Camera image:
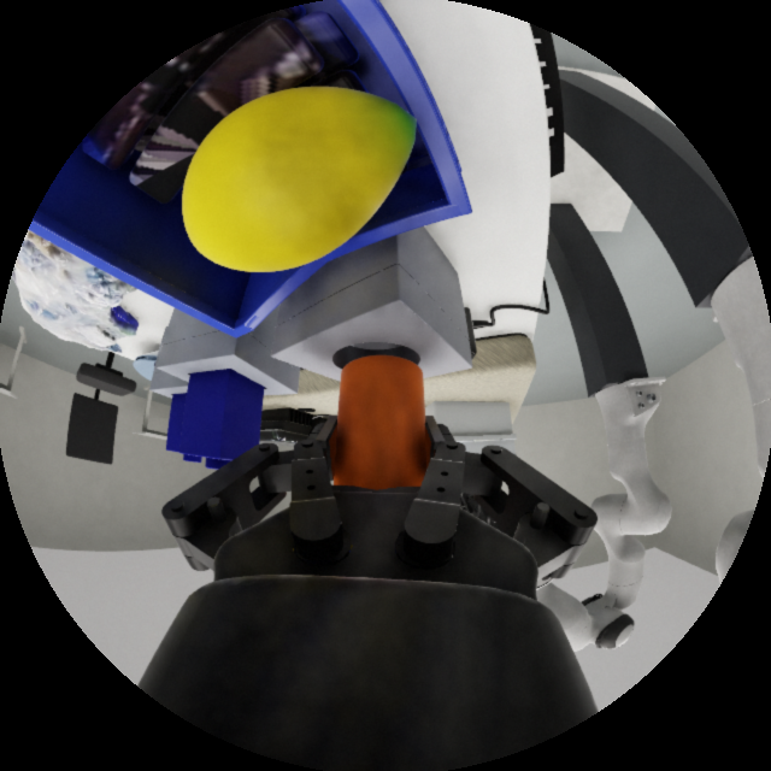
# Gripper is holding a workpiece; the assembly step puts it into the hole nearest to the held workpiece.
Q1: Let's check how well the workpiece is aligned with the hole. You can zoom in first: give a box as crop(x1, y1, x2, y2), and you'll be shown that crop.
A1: crop(270, 320, 470, 520)
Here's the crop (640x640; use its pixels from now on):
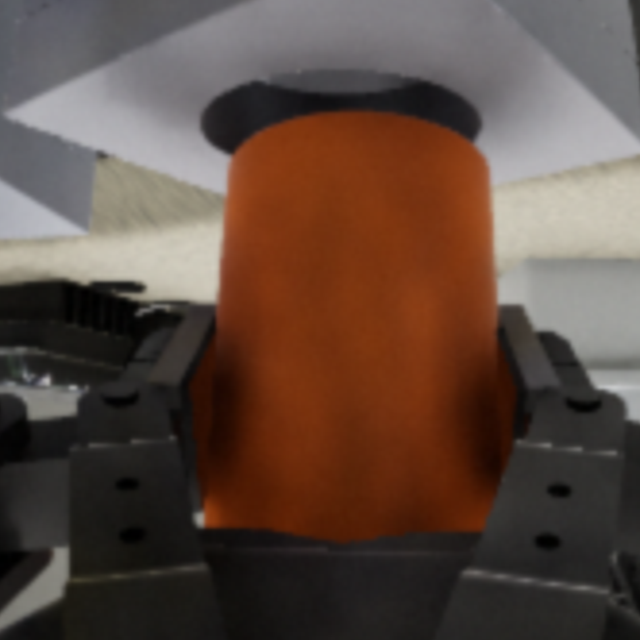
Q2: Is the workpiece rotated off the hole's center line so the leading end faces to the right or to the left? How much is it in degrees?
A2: Right, 1 degree
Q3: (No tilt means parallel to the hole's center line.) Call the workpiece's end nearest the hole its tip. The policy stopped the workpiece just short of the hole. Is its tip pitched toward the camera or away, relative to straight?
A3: Its tip is pitched away from the camera.
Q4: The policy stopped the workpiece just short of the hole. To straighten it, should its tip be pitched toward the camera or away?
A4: Its tip should be pitched toward the camera.
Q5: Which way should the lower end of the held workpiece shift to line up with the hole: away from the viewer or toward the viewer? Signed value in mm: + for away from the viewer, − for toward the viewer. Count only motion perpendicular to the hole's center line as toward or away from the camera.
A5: 0
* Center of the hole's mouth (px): (340, 131)
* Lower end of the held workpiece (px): (359, 177)
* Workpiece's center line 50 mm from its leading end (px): (355, 449)
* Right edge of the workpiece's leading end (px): (489, 180)
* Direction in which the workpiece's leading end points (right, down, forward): [0.01, -0.91, 0.42]
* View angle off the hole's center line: 68 degrees
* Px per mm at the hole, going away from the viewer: 2.0
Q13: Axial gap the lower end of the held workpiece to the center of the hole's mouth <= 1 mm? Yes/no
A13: No
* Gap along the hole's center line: 9 mm
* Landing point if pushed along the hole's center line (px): (359, 132)
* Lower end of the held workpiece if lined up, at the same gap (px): (340, 177)
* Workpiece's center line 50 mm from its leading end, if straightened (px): (359, 453)
